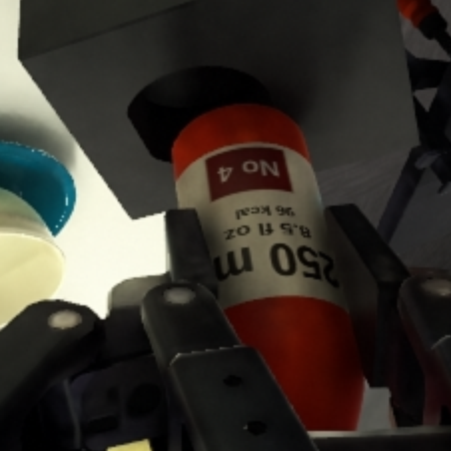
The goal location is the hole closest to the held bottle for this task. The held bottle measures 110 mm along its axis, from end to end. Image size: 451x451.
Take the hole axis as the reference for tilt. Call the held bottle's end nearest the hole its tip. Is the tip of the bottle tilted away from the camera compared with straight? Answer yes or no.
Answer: yes
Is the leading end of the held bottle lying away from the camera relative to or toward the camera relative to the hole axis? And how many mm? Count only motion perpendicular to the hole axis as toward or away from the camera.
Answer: away, 8.3 mm
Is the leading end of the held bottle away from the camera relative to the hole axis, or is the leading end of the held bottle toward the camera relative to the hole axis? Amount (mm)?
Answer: away, 8.3 mm
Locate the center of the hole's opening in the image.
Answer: (198, 118)
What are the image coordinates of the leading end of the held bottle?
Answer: (235, 144)
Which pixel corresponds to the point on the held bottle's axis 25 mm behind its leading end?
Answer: (251, 226)
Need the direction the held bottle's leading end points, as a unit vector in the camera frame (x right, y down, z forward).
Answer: [-0.05, -0.72, 0.69]
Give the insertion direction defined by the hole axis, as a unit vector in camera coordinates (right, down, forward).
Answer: [-0.05, -0.76, 0.65]
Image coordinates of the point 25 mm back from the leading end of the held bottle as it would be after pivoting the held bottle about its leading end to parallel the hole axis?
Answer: (251, 229)
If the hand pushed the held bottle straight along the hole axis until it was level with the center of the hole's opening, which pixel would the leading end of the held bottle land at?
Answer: (233, 134)
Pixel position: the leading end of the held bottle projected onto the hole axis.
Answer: (200, 128)
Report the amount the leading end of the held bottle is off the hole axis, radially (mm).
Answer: 11.3 mm
